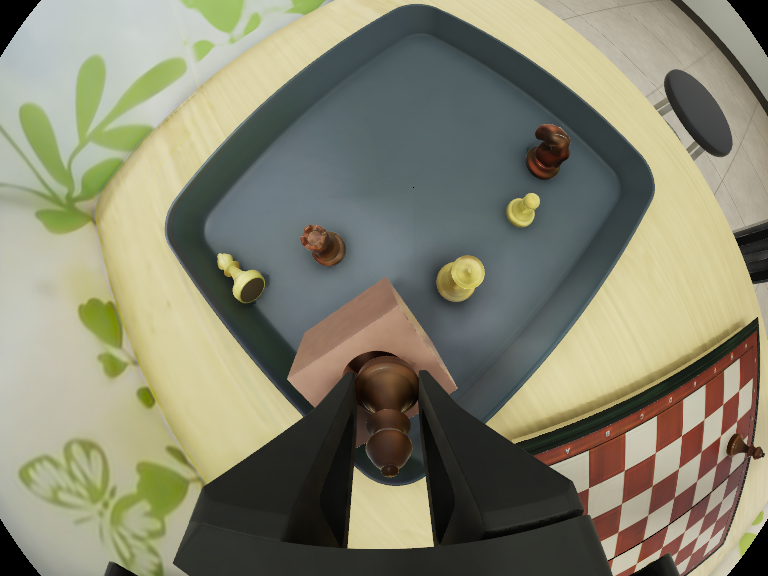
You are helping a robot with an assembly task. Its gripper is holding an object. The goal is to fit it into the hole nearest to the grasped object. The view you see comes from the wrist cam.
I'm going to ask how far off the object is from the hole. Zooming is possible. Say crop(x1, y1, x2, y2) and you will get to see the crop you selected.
crop(250, 310, 470, 530)
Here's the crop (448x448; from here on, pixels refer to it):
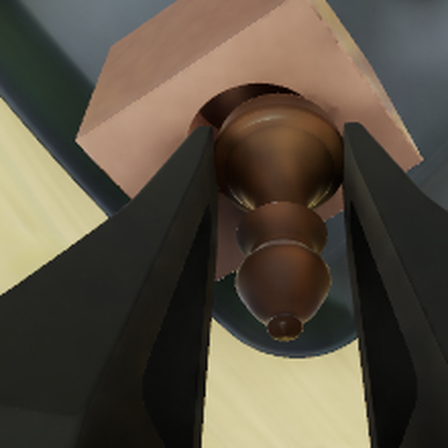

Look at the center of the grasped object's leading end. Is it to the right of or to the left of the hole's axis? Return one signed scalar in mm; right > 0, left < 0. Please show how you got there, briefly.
Leading end at (279, 145), hole at (257, 145)
Gap along the axis ≈ 3.2 mm
Pushed straight in, it lands at (277, 137)
Its miss has a component of 21.4 px right
Scale that way ≈ 4.95 px/mm
Offset = 21.4 / 4.95 = 4.3 mm
Final answer: 4.3

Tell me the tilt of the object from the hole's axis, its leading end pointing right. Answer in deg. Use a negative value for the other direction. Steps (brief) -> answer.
Leading end at (279, 145)
30 mm back along its center line: (282, 242)
If it were straight, that would be at (297, 243)
The difference has a component of 15.0 px left
At about 6.41 px/mm, that's 15.0 / 6.41 = 2.3 mm
Its rear end leans asin(2.3 / 30) = 4° that way, so its leading end points right
Final answer: 4

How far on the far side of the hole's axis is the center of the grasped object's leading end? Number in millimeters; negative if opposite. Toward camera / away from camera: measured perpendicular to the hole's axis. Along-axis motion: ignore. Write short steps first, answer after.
Leading end at (279, 145), hole at (257, 145)
Gap along the axis ≈ 3.2 mm
Pushed straight in, it lands at (277, 137)
Its miss has a component of 5.0 px to the near side
Scale that way ≈ 4.15 px/mm
Offset = 5.0 / 4.15 = 1.2 mm
Final answer: -1.2
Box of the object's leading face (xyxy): [217, 90, 340, 195]
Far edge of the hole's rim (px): (266, 200)
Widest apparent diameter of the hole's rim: 140 px
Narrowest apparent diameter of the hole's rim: 117 px
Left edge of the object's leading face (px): (217, 151)
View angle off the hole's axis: 32 deg
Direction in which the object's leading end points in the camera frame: [-0.01, -0.24, 0.97]
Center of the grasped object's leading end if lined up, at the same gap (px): (258, 153)
